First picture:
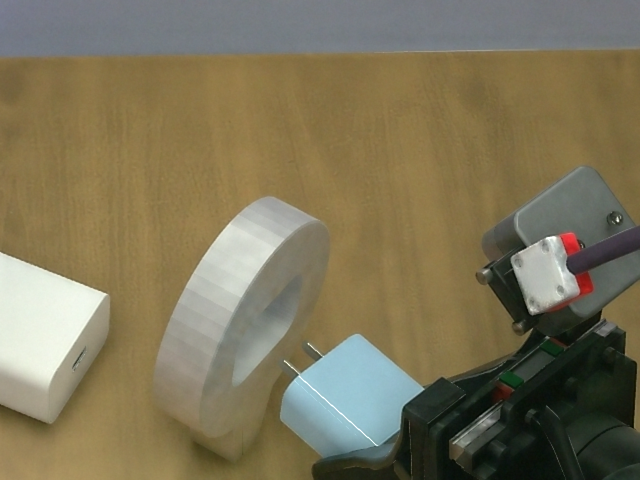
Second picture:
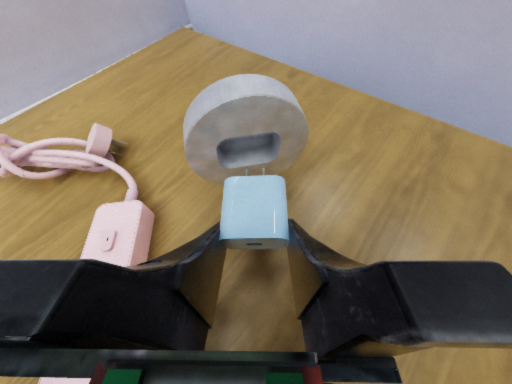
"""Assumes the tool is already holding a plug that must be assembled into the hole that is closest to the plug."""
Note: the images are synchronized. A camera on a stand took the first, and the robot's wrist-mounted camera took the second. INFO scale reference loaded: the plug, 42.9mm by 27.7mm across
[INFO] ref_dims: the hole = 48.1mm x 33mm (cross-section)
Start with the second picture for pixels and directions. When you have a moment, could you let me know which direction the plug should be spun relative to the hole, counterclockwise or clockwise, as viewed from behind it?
Clockwise

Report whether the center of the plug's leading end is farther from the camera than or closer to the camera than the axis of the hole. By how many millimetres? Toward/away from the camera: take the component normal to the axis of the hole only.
farther, 8 mm

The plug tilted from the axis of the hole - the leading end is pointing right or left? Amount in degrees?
right, 13 deg

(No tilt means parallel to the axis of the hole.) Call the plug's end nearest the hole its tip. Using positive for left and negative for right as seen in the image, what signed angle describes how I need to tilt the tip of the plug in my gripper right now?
13°

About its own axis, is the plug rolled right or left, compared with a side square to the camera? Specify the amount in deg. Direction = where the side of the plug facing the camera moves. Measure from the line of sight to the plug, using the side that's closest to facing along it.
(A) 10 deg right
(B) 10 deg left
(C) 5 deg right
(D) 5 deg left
D

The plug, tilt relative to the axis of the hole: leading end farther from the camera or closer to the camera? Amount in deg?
0 deg

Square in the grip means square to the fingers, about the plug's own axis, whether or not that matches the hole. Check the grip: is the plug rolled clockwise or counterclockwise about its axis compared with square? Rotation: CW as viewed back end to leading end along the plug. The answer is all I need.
counterclockwise

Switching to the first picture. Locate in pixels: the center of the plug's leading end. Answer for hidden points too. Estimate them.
(291, 351)

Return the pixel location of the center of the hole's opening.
(267, 330)

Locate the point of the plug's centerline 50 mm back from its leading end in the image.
(384, 432)

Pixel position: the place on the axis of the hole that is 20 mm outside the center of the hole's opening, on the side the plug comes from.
(312, 354)

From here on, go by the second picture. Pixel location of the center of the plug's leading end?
(255, 167)

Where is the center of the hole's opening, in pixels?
(249, 151)

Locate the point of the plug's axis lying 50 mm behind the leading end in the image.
(254, 231)

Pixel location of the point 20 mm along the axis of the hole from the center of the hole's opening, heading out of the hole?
(255, 172)

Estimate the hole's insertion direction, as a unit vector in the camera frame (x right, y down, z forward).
[-0.22, -0.84, 0.50]

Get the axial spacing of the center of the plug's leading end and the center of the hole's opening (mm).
10 mm

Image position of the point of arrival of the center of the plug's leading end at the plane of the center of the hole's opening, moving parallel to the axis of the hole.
(252, 157)

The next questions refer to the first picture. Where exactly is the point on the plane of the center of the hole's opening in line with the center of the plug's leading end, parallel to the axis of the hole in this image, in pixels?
(268, 339)
